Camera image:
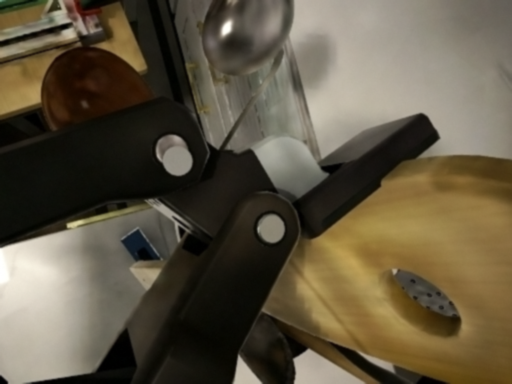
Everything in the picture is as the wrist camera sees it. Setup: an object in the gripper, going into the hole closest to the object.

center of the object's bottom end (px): (142, 276)
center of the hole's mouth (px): (147, 259)
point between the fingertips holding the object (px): (469, 234)
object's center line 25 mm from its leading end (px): (150, 276)
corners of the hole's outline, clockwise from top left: (135, 252), (144, 246), (159, 266), (150, 273)
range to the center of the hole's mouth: 45.1 cm
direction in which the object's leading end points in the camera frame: [-0.49, 0.18, 0.85]
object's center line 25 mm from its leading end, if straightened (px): (142, 281)
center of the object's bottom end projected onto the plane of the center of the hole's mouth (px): (141, 258)
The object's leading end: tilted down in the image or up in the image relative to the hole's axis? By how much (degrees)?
7.9 deg down
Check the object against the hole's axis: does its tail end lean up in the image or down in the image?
up
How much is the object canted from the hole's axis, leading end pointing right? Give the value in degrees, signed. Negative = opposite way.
-13.3
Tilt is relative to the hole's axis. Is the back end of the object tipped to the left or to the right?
right
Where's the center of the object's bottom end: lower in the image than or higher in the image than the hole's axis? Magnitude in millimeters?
1.0 mm higher
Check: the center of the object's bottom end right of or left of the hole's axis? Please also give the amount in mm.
5.4 mm left
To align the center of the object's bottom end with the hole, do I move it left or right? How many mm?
5.4 mm right
